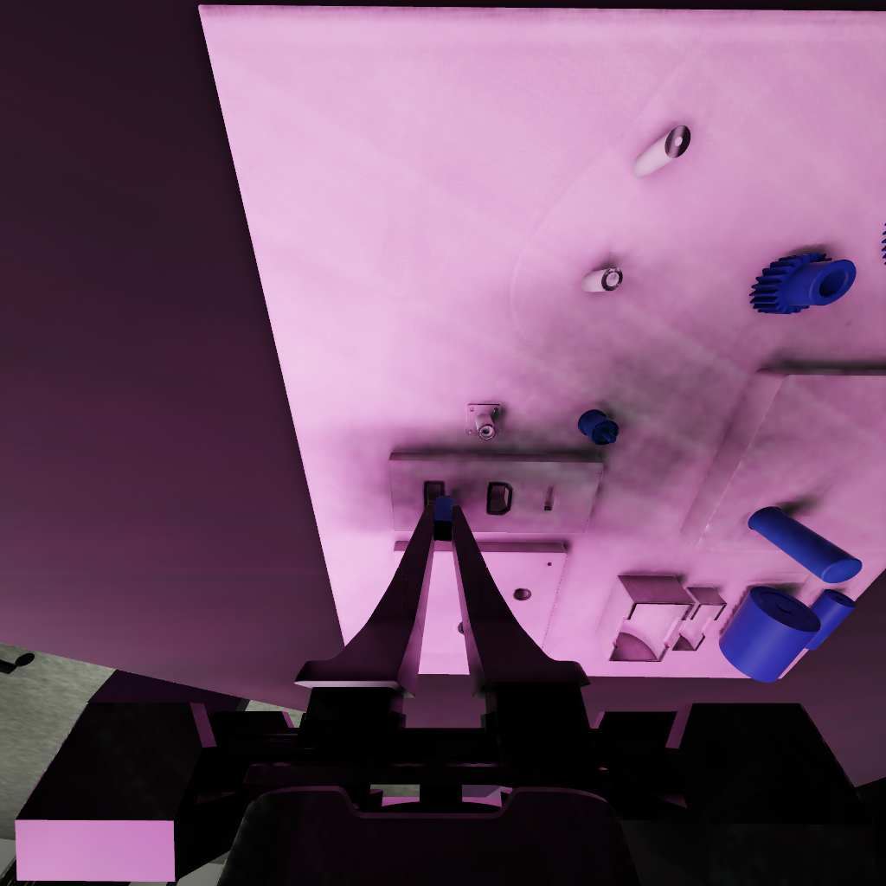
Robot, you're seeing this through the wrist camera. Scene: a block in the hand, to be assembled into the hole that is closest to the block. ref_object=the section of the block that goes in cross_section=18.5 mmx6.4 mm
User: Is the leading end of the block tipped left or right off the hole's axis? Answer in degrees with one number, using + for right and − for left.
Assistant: 1
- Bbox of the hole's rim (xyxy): [427, 483, 440, 512]
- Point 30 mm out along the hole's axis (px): (432, 536)
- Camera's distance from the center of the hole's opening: 16.9 cm
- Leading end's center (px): (443, 511)
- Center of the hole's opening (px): (434, 498)
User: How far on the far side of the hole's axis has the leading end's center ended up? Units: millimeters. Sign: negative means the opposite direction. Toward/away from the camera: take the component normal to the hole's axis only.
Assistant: 3.8
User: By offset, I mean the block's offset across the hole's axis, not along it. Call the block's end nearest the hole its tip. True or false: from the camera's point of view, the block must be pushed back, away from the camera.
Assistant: False
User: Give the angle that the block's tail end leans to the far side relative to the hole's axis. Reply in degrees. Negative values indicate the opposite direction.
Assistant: -20
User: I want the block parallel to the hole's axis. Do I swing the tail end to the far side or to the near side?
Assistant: Far side
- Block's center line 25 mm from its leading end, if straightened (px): (443, 545)
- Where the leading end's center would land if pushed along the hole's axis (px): (443, 503)
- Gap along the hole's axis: 6.8 mm
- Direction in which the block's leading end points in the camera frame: [0.02, -0.10, 0.99]
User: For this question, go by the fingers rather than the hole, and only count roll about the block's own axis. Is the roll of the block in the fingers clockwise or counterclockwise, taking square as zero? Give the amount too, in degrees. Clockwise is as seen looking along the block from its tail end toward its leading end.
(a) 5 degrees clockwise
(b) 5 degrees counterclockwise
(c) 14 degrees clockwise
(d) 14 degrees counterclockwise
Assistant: a
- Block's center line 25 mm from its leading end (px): (442, 529)
